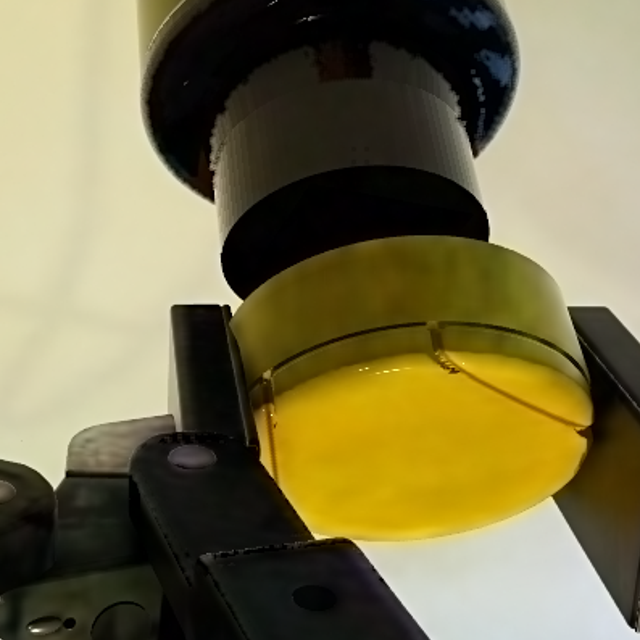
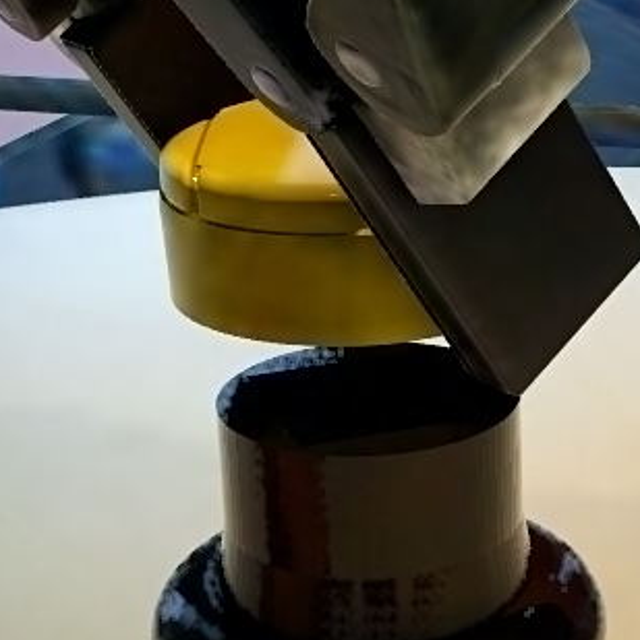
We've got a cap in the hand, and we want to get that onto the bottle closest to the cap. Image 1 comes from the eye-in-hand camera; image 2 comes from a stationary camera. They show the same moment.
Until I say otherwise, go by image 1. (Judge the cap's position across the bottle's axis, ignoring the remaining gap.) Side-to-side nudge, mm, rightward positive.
-2.7 mm
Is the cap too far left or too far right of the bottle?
right
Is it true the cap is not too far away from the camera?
No
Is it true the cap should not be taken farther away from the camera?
Yes
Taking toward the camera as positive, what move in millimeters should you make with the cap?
2.1 mm
